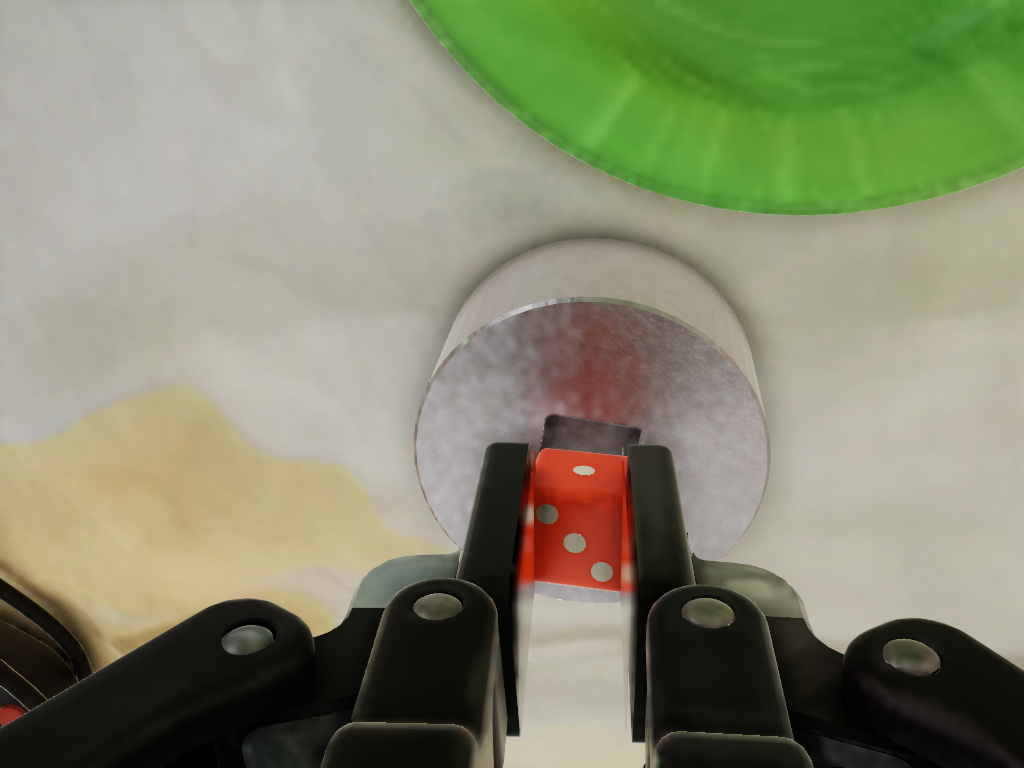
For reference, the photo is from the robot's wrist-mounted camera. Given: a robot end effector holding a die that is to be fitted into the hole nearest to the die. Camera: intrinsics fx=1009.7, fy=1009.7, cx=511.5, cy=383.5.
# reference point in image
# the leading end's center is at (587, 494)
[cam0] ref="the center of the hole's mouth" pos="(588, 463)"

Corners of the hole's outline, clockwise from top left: (545, 412), (647, 428), (629, 513), (531, 497)
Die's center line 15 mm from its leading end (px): (575, 541)
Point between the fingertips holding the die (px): (578, 504)
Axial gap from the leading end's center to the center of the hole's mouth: 0.89 cm
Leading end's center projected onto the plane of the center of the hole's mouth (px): (590, 464)
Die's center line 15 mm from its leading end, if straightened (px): (582, 552)
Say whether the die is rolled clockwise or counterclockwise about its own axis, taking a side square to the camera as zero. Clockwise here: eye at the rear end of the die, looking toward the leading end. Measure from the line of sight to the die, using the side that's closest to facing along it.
Counterclockwise
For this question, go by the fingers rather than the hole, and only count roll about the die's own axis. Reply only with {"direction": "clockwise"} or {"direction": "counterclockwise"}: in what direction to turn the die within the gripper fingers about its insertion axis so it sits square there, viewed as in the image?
{"direction": "counterclockwise"}
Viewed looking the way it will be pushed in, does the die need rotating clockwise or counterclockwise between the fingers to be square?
counterclockwise
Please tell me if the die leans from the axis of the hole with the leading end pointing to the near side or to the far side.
Far side
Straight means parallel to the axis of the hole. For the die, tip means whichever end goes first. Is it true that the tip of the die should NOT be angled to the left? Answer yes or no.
no
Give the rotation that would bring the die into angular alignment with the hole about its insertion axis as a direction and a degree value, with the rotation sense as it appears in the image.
clockwise 7 deg
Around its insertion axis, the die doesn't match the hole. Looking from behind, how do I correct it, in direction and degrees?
Clockwise by 7°
